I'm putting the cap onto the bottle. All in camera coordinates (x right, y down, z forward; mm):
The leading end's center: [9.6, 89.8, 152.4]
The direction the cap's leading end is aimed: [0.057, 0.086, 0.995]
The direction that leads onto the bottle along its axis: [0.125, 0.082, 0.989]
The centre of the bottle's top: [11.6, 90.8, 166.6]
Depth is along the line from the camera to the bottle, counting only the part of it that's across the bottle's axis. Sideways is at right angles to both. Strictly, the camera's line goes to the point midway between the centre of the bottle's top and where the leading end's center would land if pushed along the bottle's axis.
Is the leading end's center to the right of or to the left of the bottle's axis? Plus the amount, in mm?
0 mm

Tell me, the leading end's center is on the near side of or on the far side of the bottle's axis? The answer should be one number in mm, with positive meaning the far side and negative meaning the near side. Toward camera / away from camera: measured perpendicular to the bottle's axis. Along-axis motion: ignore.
0

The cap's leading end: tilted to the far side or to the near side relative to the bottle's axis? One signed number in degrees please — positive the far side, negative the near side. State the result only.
1

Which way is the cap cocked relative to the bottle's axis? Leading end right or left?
Left
